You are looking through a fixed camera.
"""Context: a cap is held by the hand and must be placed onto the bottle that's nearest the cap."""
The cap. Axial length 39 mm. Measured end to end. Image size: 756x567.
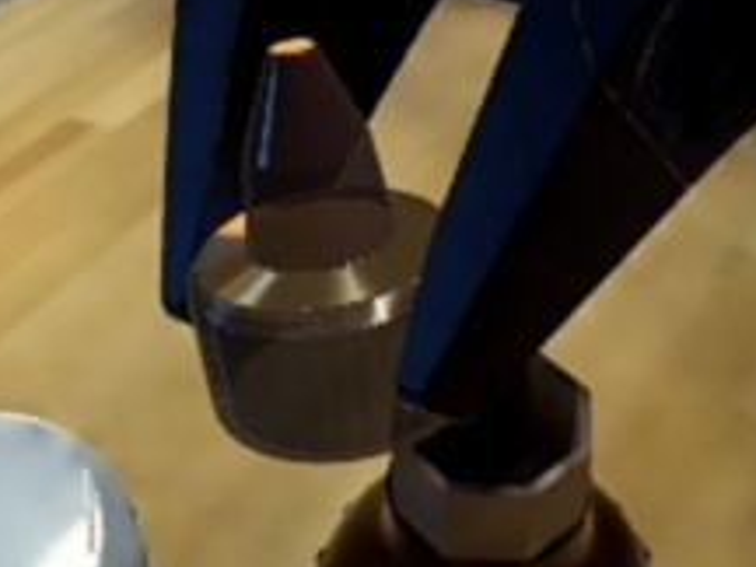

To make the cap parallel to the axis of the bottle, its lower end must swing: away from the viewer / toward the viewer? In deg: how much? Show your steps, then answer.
If it were straight, the cap would be seen about 44° from end-on
It's seen about 56° from end-on
Its top leans 56 - 44 = 12° away from the viewer, so its lower end points toward the viewer
Answer: away, 12°
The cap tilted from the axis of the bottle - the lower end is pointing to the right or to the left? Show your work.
Lower end at (346, 378)
30 mm back along its center line: (304, 130)
If it were straight, that would be at (325, 157)
The difference has a component of 24.8 px to the left
At about 10.41 px/mm, that's 24.8 / 10.41 = 2.4 mm
Its top leans asin(2.4 / 30) = 5° that way, so its lower end points to the right
Answer: right
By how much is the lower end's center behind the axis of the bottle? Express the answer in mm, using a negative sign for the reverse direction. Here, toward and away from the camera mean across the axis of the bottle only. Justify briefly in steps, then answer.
Lower end at (346, 378), bottle at (492, 415)
Gap along the axis ≈ 7.3 mm
Pushed straight on, it lands at (350, 421)
Its miss has a component of 1.5 px toward the viewer
Scale that way ≈ 6.43 px/mm
Offset = 1.5 / 6.43 = 0.2 mm
Answer: -0.2
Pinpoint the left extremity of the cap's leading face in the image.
(213, 391)
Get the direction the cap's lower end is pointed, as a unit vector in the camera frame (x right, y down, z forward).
[0.07, 0.79, 0.61]
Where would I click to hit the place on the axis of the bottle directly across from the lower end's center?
(493, 372)
